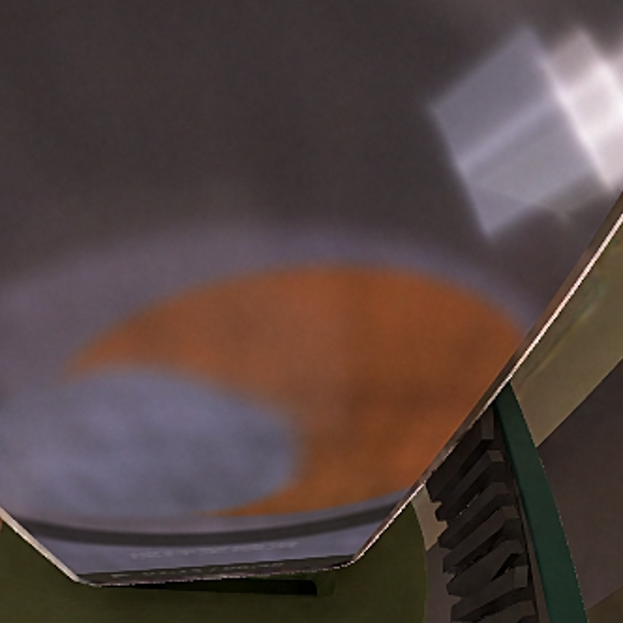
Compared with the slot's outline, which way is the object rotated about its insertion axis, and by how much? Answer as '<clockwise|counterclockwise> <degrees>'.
counterclockwise 7

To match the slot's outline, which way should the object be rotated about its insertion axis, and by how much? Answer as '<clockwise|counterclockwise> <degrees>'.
clockwise 7

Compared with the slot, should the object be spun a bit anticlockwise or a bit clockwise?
clockwise

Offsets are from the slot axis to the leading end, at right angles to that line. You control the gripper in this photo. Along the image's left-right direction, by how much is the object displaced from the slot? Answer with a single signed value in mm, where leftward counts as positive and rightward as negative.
-3 mm

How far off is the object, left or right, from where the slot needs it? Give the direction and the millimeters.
3 mm right
